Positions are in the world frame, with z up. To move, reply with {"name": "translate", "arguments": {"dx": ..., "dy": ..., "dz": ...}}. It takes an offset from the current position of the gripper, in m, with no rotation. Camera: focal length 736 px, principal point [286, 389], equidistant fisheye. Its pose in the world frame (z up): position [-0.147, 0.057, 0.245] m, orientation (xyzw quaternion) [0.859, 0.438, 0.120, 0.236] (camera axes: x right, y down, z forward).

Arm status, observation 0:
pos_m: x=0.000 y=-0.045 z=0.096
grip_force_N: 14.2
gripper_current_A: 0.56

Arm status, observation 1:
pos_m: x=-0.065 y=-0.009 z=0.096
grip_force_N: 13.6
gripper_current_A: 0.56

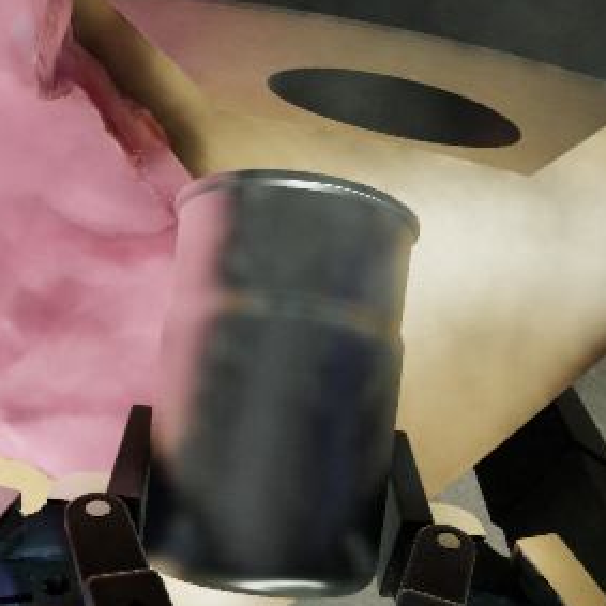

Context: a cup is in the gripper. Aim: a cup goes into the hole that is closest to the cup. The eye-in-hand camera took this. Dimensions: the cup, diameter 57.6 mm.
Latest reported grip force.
13.6 N

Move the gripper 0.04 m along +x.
{"name": "translate", "arguments": {"dx": 0.040, "dy": 0.000, "dz": 0.000}}

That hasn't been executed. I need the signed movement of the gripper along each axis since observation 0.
x=-0.065 y=0.036 z=0.000

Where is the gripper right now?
x=-0.065 y=-0.009 z=0.096
